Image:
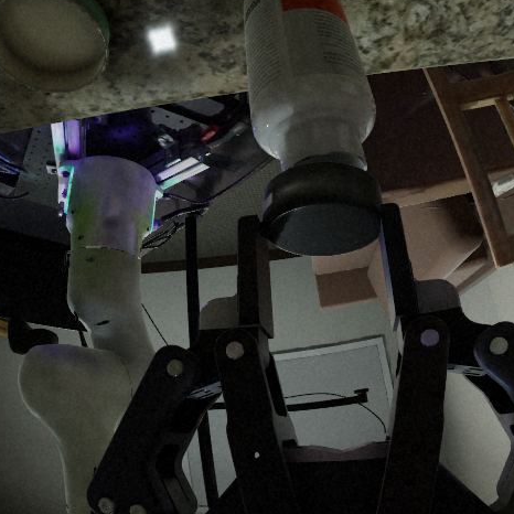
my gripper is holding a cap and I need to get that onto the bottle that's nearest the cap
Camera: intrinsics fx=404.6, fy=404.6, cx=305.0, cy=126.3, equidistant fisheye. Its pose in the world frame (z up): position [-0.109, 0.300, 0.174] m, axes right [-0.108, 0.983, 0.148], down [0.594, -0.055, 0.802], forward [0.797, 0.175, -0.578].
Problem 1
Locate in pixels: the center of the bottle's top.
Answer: (325, 174)
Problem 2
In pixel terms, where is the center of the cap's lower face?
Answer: (322, 196)
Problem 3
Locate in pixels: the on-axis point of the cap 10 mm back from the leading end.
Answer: (323, 222)
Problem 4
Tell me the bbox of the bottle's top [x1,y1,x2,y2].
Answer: [283, 151, 367, 194]
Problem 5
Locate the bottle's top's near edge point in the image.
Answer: (321, 152)
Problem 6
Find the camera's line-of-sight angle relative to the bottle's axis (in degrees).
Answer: 61.9
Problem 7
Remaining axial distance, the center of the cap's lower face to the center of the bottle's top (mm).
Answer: 11.1 mm
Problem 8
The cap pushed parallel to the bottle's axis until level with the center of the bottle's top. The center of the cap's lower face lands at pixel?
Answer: (317, 169)
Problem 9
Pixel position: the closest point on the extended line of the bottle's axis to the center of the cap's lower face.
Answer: (330, 201)
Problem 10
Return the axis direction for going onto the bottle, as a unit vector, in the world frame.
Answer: [0.00, 0.00, -1.00]
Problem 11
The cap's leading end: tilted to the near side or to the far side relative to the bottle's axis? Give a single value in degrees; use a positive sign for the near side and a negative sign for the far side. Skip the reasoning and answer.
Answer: -8.2
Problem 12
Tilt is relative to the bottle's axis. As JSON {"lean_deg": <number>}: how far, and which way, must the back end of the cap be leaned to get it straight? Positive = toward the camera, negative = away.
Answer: {"lean_deg": -8.2}
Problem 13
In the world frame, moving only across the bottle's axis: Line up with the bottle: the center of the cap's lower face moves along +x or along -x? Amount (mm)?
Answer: 4.7 mm +x
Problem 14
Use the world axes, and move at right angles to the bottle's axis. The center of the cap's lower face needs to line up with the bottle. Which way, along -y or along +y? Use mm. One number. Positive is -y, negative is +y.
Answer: -3.7
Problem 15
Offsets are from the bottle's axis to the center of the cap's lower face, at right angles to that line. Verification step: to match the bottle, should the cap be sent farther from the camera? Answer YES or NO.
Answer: YES
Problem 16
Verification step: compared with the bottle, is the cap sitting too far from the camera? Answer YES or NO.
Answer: NO
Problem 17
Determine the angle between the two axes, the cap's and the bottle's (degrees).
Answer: 10.7
